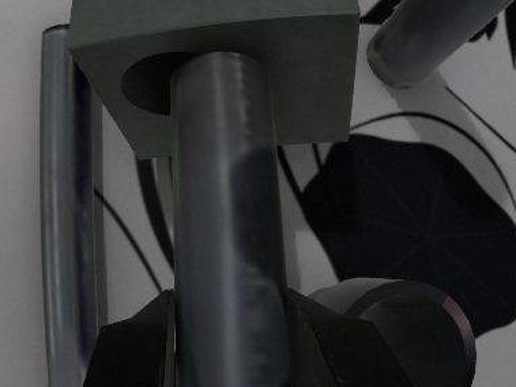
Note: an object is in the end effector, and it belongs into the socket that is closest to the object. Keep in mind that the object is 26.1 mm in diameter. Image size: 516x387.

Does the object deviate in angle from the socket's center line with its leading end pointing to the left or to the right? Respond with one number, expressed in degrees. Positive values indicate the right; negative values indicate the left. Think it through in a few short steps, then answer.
Leading end at [220, 82]
50 mm back along its center line: [229, 253]
If it were straight, that would be at [228, 255]
The difference has a component of 1.1 px to the right
At about 4.29 px/mm, that's 1.1 / 4.29 = 0.3 mm
Its tail end leans asin(0.3 / 50) = 0° that way
Answer: 0

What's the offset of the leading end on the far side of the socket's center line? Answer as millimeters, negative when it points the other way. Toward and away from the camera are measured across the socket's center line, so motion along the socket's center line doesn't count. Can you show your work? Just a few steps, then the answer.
Leading end at [220, 82], socket at [177, 86]
Gap along the axis ≈ 2.6 mm
Pushed straight in, it lands at [219, 74]
Its miss has a component of 10.1 px nearer to the camera
Scale that way ≈ 2.12 px/mm
Offset = 10.1 / 2.12 = 4.8 mm
Answer: -4.8

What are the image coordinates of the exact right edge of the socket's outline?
[233, 84]

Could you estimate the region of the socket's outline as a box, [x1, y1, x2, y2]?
[120, 51, 233, 115]

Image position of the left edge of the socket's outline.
[120, 89]

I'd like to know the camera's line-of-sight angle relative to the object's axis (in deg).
52

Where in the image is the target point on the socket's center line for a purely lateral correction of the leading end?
[177, 93]
